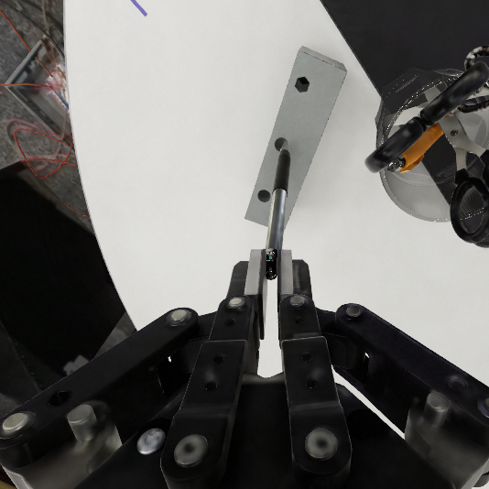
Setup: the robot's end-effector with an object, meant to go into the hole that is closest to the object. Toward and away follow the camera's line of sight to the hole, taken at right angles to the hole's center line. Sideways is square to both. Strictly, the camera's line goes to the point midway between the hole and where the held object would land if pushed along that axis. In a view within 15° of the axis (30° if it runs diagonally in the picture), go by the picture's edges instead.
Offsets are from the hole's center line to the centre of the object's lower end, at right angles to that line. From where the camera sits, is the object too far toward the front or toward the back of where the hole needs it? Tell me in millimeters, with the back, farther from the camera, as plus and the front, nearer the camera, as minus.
-5 mm
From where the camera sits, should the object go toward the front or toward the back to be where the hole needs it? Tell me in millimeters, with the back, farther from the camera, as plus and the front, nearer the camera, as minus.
+5 mm
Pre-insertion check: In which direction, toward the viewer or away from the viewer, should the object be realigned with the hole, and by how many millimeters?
Away from the viewer, 5 mm
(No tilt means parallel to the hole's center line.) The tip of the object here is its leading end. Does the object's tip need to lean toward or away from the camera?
It needs to lean away from the camera.
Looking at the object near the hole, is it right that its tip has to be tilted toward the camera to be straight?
No
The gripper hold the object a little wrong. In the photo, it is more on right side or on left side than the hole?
Right side
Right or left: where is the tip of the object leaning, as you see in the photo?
left
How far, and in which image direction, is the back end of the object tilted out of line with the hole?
5° to the right
